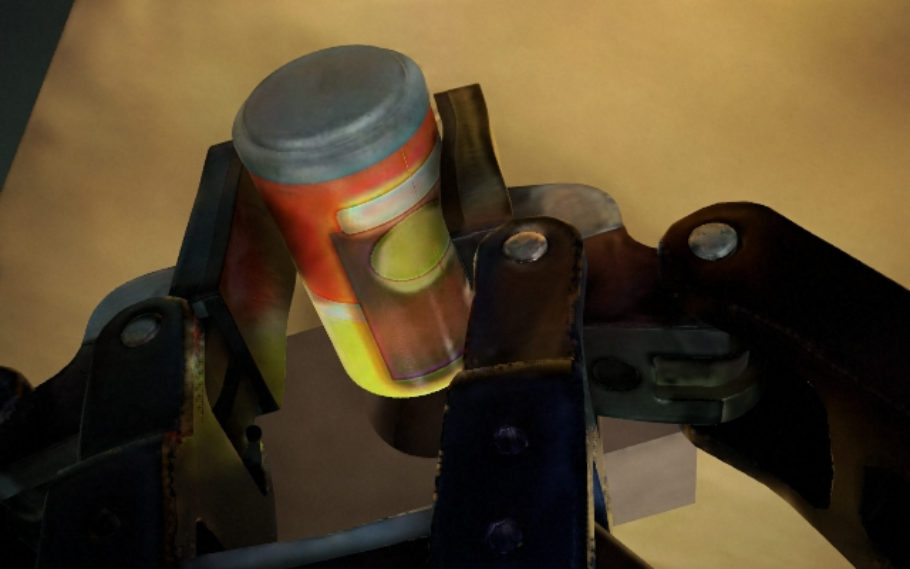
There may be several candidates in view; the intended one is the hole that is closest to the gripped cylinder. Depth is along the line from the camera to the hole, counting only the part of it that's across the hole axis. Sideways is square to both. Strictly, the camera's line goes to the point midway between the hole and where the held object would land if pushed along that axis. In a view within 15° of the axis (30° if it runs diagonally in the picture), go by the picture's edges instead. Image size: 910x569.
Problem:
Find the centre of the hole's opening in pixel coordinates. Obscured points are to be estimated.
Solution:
(439, 386)
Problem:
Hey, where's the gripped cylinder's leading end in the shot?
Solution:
(418, 337)
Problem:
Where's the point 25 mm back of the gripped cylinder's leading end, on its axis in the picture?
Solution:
(376, 230)
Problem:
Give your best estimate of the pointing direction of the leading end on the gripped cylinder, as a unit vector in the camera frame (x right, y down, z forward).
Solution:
[0.23, 0.69, 0.69]
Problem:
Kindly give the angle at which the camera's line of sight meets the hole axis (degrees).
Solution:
29.9°
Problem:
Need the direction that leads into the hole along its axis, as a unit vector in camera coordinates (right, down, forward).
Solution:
[0.20, 0.54, 0.82]
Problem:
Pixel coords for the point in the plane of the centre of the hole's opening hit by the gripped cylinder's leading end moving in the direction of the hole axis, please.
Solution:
(439, 384)
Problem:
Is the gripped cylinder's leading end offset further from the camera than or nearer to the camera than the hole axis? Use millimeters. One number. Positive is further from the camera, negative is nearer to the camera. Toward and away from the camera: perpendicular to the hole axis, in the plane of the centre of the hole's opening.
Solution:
0
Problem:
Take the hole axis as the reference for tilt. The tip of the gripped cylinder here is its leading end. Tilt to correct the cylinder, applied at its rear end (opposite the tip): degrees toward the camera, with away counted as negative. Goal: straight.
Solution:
11.2°
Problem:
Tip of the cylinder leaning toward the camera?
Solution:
Yes
